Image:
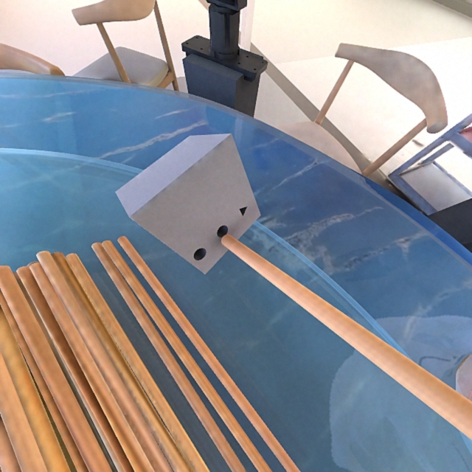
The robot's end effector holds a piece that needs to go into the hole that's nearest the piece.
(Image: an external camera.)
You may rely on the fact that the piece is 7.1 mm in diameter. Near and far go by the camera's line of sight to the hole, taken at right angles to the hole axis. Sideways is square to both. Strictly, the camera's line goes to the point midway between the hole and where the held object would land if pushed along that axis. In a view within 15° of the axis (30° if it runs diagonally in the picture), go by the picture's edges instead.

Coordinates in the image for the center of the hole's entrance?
(222, 231)

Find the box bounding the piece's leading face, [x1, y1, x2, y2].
[220, 233, 230, 244]

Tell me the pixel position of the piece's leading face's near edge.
(222, 236)

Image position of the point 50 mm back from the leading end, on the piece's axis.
(301, 295)

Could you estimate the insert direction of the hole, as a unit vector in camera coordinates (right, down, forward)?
[-0.64, -0.41, 0.65]

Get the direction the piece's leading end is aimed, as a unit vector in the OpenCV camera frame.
[-0.64, -0.42, 0.64]

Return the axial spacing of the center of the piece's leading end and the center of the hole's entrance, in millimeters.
2.7 mm

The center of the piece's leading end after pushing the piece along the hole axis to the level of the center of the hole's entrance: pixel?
(222, 237)

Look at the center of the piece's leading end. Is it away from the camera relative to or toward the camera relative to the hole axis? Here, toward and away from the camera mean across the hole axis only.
Away

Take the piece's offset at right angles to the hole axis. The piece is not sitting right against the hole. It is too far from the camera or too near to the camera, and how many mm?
Too far from the camera, by 3.1 mm.
